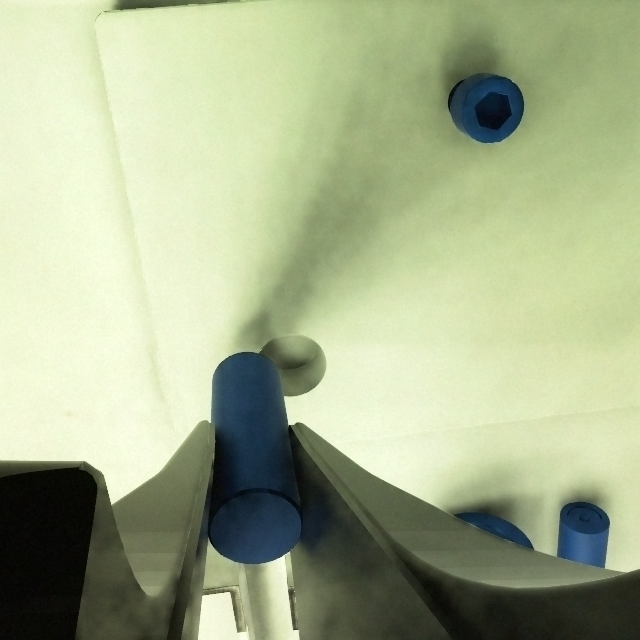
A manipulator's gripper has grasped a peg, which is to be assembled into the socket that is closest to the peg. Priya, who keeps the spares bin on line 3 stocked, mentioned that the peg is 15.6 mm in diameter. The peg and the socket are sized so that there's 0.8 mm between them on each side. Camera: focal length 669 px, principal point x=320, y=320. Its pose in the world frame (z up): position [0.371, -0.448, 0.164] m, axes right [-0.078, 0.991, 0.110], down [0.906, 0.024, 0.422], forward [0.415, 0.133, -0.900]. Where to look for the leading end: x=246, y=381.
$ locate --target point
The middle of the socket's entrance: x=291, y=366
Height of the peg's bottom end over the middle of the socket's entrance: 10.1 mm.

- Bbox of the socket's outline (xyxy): [255, 334, 326, 396]
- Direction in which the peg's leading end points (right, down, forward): [-0.13, -0.40, 0.91]
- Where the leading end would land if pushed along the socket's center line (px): x=246, y=360
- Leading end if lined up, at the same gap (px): x=294, y=387
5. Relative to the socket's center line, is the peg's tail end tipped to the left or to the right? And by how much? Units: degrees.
Right, 1 deg
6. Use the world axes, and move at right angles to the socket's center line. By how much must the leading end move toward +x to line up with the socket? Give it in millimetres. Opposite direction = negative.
1.4
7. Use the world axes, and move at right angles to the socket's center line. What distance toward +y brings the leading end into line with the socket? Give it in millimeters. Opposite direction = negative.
11.0
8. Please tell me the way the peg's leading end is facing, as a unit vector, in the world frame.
[0.02, -0.02, -1.00]
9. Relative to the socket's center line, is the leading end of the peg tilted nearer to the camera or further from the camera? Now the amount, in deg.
Further, 1 deg
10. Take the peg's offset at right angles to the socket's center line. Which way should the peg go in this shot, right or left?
It should go right.
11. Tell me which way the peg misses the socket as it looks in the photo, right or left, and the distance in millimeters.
Left, 10.8 millimeters
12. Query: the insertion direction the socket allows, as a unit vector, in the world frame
[0.00, 0.00, -1.00]
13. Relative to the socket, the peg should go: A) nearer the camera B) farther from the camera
B
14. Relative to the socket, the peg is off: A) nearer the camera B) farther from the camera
A
